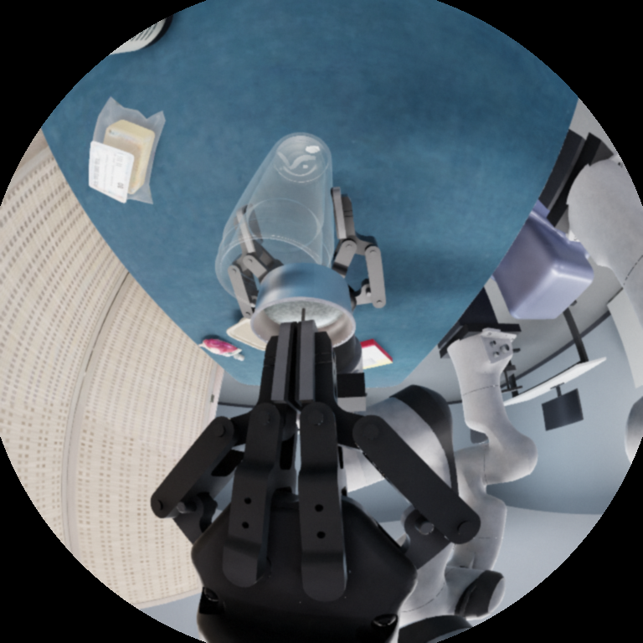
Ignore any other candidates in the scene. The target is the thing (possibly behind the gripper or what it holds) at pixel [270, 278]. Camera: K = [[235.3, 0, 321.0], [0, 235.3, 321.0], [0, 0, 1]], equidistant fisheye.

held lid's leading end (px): (304, 294)
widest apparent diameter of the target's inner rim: 101 px
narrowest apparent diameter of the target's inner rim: 66 px
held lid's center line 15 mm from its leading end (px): (303, 318)
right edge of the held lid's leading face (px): (347, 299)
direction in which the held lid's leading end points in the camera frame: [-0.01, -0.86, 0.52]
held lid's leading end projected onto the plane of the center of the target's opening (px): (304, 287)

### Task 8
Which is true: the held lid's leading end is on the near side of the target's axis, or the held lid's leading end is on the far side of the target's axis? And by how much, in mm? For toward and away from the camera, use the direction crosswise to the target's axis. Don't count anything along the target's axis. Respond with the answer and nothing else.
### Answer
far side, 3.2 mm

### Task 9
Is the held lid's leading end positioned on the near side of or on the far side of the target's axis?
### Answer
far side
